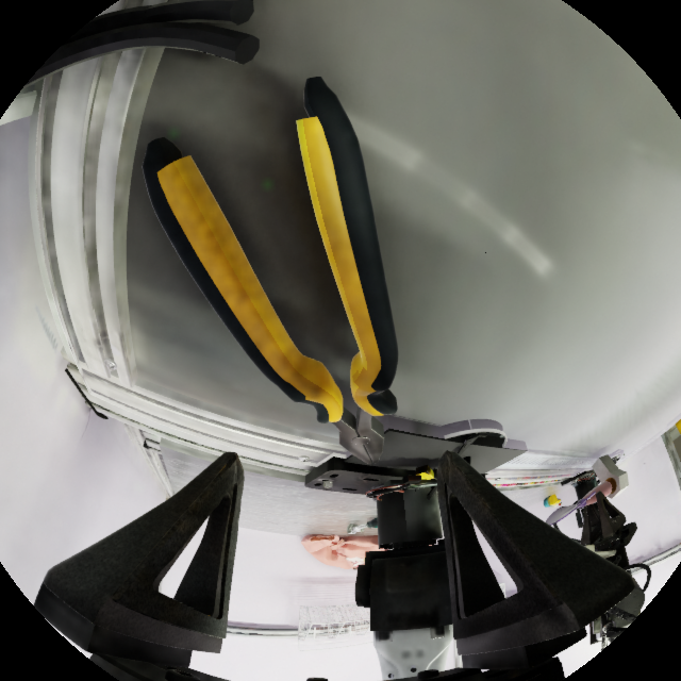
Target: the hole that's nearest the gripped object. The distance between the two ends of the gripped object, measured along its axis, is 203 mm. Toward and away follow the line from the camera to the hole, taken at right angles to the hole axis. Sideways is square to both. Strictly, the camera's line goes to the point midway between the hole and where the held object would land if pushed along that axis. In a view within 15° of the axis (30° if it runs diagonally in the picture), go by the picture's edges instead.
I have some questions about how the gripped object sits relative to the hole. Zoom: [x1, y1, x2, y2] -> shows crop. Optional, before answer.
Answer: [560, 430, 670, 540]
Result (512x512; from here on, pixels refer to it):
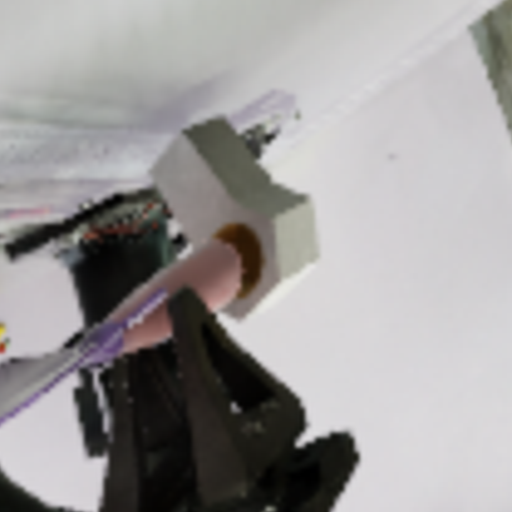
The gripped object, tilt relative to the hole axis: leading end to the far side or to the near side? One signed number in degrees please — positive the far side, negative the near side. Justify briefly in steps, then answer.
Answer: If it were straight, the gripped object would be seen about 35° from end-on
It's seen about 26° from end-on
Its back end leans 35 - 26 = 9° to the near side, so its leading end points to the far side
Final answer: 9
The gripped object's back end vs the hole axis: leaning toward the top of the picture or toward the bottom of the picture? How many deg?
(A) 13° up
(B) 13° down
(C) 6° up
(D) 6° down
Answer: D
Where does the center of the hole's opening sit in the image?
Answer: (234, 261)
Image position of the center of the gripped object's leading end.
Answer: (215, 271)
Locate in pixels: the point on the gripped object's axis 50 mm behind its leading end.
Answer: (169, 308)
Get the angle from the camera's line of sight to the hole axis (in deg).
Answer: 34°
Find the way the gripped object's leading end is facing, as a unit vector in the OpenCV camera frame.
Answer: [0.96, 0.08, 0.25]
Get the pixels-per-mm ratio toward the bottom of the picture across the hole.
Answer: 2.3
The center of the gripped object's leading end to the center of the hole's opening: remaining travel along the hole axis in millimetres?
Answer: Unclear from this far: about 0 to 58 mm. A closer look would settle it.
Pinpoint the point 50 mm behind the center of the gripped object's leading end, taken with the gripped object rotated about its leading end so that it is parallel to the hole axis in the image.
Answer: (149, 303)
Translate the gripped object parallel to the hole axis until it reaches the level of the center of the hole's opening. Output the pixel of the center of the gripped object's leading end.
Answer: (234, 261)
